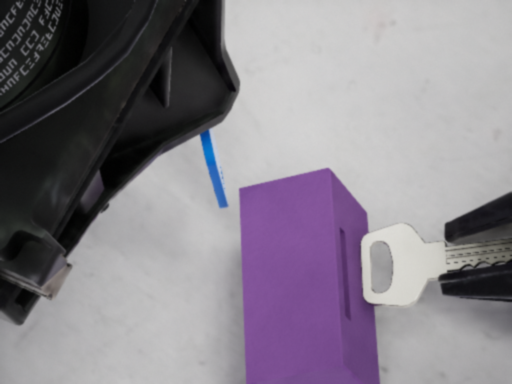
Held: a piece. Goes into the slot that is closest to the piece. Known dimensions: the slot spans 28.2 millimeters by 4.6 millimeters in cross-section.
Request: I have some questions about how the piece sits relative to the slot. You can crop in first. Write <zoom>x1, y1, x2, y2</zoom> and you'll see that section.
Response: <zoom>252, 124, 512, 384</zoom>
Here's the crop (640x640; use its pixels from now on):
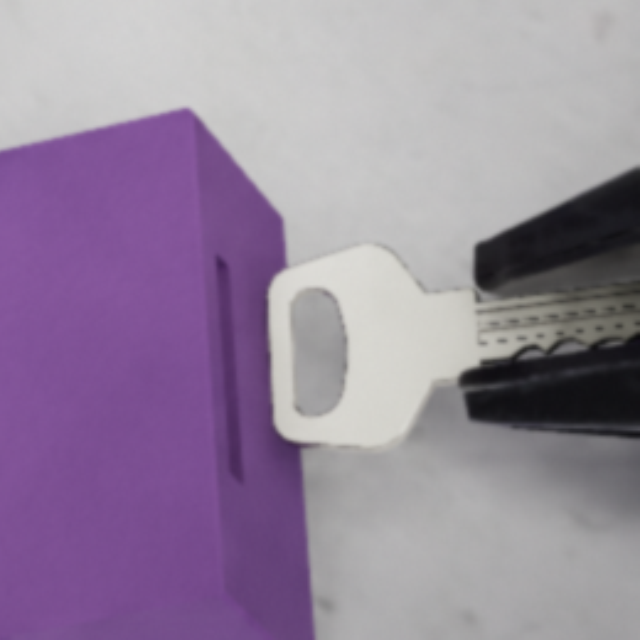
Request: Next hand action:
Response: Swing the piece's back end 5 degrees toward the top of the picture, pivoting on its leading end. Twist it 7 degrees clockwise, as seen from its back end. Move the piece 13.8 mm toward the viewer. Then guide it straight in.
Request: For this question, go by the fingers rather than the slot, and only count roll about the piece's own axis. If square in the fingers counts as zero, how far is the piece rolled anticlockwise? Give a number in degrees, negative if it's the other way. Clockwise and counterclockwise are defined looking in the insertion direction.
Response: -11
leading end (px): (270, 359)
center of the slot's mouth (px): (229, 368)
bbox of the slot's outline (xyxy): [215, 251, 244, 487]
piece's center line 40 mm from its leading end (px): (602, 318)
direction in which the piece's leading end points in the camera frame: [-0.94, 0.13, 0.31]
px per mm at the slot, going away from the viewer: 2.5
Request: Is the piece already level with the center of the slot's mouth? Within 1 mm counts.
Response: yes
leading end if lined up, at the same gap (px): (237, 366)
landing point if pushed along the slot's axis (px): (262, 361)
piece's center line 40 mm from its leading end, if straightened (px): (596, 291)
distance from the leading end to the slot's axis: 13.8 mm
